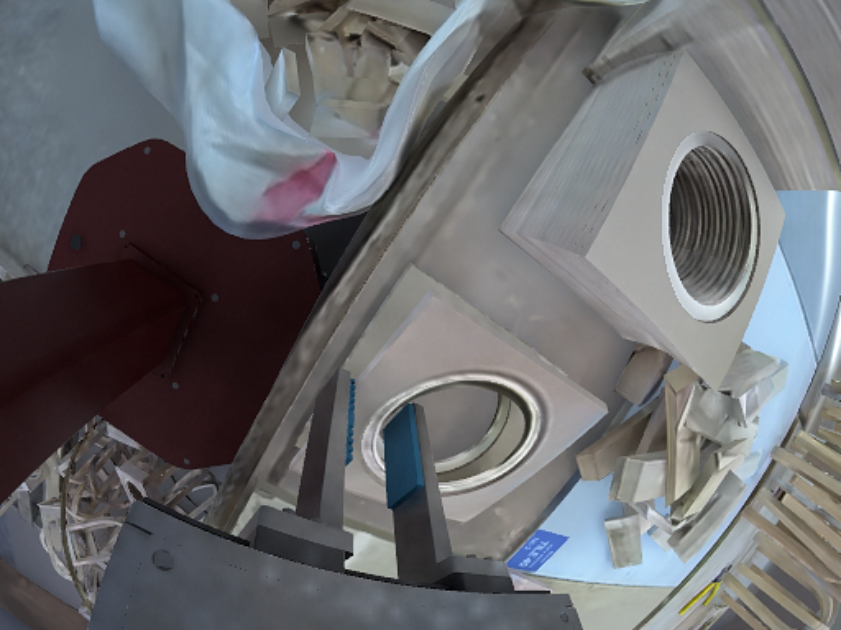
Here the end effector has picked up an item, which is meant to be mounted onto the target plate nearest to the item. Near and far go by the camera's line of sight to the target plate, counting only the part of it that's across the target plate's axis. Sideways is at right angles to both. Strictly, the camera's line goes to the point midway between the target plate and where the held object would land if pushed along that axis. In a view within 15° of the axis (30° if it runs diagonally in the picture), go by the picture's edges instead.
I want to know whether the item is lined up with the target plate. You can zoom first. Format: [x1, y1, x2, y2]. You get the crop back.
[190, 190, 630, 630]
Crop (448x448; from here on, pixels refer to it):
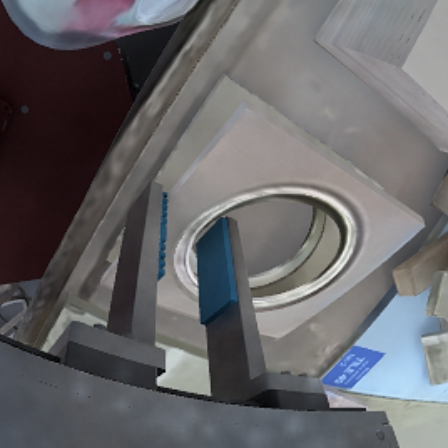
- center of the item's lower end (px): [266, 254]
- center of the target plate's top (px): [252, 226]
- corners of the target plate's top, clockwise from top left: [225, 74], [384, 187], [272, 332], [104, 260]
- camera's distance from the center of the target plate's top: 22.1 cm
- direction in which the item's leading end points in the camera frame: [-0.10, -0.50, 0.86]
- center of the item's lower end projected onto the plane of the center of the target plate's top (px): [251, 227]
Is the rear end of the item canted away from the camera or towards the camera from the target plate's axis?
away
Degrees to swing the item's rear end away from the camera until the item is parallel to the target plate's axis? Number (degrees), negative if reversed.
-14
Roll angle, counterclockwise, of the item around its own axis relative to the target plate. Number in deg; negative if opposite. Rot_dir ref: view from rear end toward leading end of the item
0
